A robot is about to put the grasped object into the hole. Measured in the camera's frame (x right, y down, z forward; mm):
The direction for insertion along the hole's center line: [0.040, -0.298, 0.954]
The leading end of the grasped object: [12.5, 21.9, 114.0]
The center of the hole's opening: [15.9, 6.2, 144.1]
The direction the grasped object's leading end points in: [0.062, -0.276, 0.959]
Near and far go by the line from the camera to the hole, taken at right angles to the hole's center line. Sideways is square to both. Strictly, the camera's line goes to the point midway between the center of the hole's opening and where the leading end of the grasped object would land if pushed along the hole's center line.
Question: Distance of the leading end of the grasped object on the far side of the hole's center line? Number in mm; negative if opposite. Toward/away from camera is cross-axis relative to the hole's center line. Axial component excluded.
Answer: 6
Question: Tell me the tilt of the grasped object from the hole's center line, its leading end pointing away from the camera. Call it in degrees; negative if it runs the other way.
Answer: 1
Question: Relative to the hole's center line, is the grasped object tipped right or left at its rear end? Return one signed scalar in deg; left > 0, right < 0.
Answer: 1
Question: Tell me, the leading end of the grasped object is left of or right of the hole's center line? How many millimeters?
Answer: left, 3 mm
